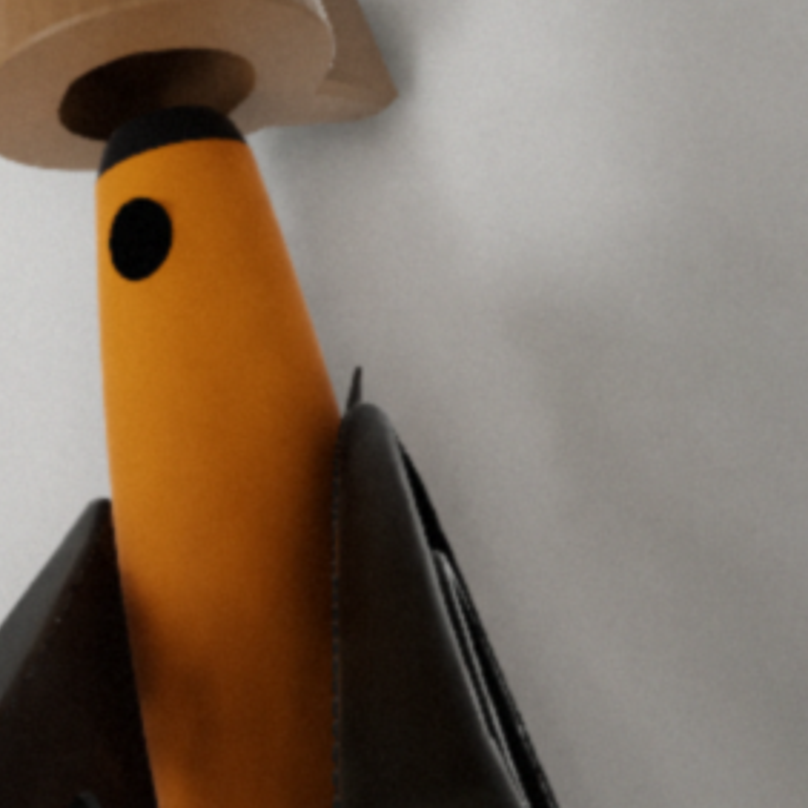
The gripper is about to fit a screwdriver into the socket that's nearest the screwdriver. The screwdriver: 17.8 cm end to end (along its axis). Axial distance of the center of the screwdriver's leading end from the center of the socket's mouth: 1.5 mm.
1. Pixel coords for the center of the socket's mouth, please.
x=160, y=99

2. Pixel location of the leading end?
x=167, y=129

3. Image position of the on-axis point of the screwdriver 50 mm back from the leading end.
x=260, y=619

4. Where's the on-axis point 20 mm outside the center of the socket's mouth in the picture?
x=188, y=255

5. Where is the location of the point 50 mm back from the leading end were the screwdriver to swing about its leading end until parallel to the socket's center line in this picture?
x=258, y=620

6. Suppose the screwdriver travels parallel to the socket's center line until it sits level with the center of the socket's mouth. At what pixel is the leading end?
x=165, y=120

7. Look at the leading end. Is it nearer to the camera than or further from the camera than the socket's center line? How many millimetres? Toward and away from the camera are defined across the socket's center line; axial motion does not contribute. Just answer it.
further, 7.4 mm

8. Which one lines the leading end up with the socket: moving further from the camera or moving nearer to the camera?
nearer
